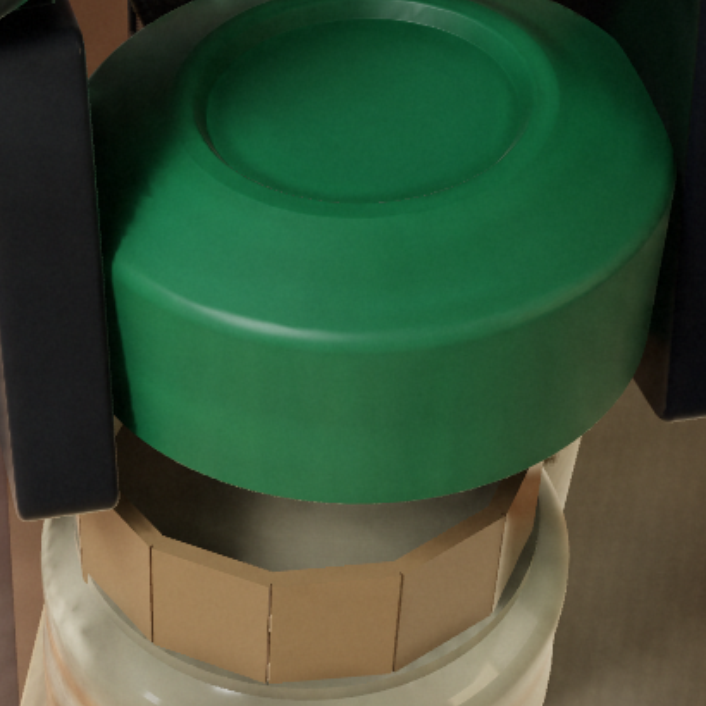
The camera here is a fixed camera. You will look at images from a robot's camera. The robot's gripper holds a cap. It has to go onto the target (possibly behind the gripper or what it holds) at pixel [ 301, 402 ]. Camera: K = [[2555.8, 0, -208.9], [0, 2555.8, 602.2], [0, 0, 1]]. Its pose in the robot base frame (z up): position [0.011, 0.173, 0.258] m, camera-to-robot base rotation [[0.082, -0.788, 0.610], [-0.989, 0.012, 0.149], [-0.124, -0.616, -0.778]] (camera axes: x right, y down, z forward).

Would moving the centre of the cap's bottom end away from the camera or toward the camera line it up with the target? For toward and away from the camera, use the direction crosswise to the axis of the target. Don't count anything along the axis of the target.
toward
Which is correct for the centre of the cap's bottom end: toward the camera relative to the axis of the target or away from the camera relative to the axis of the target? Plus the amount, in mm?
away, 2.4 mm
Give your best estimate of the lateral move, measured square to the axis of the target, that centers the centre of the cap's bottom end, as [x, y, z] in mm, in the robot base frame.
[-2.1, 3.5, 0.0]
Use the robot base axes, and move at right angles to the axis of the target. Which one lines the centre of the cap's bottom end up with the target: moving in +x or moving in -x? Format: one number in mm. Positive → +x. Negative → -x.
-2.1
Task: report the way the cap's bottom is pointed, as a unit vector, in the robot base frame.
[-0.07, -0.01, -1.00]
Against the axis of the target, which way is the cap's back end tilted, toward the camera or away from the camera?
away
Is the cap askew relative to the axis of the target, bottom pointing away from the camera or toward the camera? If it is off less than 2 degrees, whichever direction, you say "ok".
toward
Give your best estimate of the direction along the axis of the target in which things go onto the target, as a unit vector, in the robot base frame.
[0.00, 0.00, -1.00]
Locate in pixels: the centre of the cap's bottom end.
(353, 305)
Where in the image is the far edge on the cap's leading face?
(362, 129)
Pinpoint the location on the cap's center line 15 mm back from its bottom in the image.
(360, 138)
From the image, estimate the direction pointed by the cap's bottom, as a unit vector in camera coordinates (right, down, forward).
[0.13, 0.67, 0.73]
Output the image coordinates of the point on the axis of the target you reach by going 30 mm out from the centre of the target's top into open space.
(316, 91)
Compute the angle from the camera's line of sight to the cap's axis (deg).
49 degrees
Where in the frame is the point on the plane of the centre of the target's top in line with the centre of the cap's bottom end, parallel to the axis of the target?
(348, 380)
